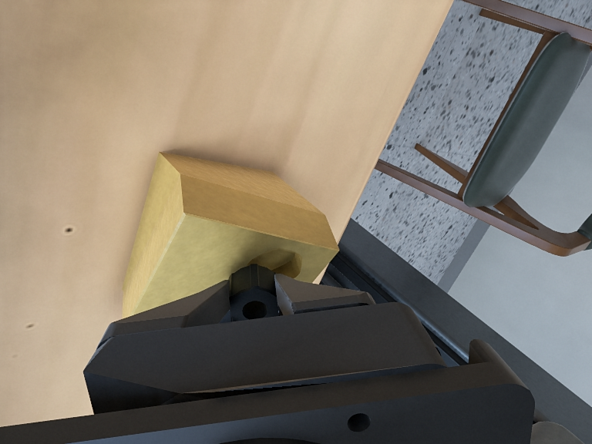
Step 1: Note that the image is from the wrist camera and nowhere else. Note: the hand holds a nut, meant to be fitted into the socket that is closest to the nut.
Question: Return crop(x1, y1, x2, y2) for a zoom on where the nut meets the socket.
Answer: crop(170, 200, 360, 390)
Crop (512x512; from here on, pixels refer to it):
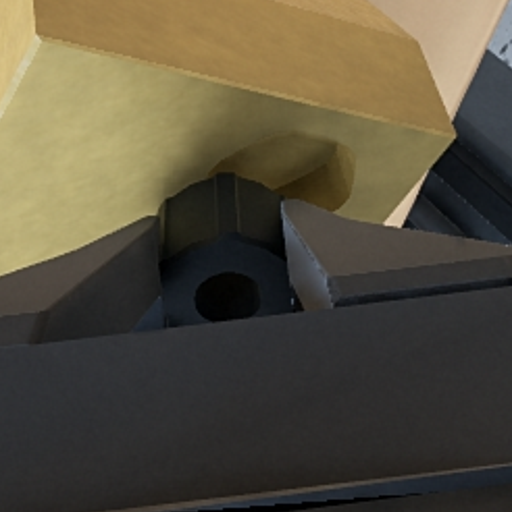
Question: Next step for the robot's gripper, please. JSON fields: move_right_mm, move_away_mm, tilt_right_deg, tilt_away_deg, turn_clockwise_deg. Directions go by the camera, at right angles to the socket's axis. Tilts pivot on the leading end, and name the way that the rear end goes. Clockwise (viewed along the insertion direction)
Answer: {"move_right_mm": 9.5, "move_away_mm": -0.7, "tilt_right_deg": 5, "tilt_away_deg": 16, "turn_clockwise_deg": 0}
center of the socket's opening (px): x=280, y=186
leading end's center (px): x=225, y=228
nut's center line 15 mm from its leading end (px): x=228, y=294
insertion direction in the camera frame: [-0.23, -0.69, 0.69]
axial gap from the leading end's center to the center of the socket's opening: 5 mm
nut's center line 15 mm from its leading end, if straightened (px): x=243, y=312
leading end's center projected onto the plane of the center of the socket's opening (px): x=220, y=204
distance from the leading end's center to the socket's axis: 10 mm
